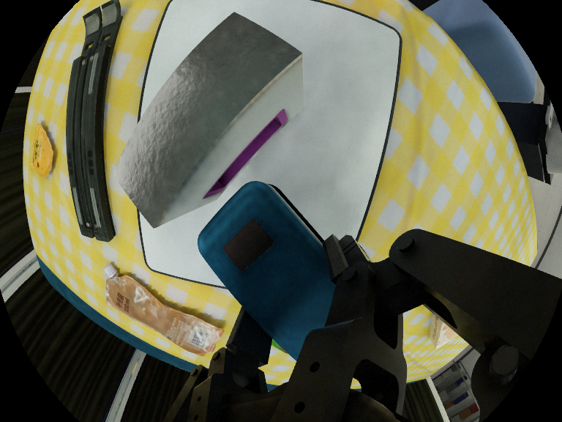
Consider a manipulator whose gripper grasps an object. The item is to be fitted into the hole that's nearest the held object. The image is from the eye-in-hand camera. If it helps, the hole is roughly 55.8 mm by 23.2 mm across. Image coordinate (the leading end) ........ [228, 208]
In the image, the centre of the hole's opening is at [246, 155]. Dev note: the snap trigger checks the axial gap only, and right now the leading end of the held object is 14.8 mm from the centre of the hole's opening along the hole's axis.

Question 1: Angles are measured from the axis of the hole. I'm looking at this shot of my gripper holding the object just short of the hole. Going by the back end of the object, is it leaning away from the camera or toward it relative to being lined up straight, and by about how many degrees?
Toward the camera, 12°

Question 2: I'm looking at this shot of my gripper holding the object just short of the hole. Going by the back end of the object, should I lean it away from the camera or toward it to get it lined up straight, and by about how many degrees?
Away from the camera, 12°

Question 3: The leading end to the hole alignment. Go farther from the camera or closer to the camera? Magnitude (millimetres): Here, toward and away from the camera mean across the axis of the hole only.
Unclear from this view: probably between 5.0 mm closer and 5.0 mm farther. I'd look again from closer, or from another side.

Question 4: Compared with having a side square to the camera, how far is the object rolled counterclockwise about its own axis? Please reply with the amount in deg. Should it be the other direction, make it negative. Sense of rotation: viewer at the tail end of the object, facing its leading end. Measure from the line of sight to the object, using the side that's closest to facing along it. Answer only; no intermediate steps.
25

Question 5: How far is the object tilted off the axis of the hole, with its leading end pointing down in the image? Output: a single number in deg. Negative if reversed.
-5

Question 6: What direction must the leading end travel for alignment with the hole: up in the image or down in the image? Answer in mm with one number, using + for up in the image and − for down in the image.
28.2

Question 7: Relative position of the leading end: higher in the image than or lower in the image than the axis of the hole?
Lower

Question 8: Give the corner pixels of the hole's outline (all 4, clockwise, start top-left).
[277, 116], [282, 124], [224, 187], [208, 192]

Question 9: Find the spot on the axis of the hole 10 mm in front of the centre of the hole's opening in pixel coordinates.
[258, 167]

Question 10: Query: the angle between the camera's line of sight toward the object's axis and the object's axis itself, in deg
72

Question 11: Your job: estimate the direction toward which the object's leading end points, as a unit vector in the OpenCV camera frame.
[-0.65, -0.75, 0.14]

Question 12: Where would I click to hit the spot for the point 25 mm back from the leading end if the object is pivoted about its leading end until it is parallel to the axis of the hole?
[260, 239]

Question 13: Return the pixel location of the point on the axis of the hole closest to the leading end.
[264, 173]
